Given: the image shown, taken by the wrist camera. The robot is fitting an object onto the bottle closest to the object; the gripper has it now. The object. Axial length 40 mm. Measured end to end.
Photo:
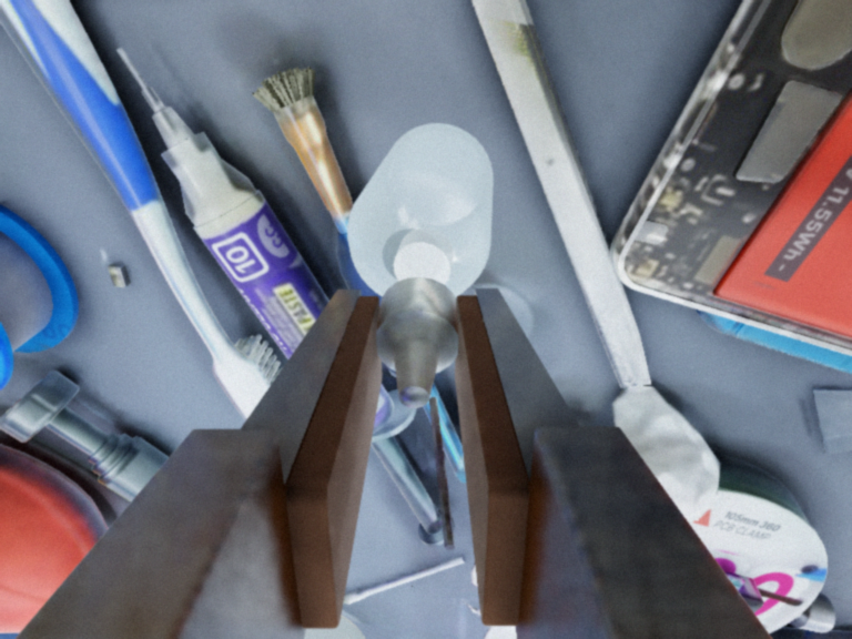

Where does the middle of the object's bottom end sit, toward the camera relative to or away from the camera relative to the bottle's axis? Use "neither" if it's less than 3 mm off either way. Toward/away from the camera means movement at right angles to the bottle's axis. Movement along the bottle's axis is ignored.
away

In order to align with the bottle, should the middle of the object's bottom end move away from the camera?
no

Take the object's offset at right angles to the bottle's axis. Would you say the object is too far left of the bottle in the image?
No

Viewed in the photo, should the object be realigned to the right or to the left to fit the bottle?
Left

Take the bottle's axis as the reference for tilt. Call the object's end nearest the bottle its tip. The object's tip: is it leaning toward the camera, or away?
toward

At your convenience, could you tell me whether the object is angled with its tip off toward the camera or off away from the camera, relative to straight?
Toward

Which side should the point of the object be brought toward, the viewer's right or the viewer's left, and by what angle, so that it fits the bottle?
The viewer's right, 6°
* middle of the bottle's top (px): (422, 268)
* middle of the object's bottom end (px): (419, 310)
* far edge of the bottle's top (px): (416, 292)
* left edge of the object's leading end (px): (380, 303)
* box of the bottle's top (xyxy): [393, 242, 450, 293]
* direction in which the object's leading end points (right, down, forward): [0.02, -0.60, 0.80]
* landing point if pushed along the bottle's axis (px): (422, 294)
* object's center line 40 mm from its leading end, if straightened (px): (370, 521)
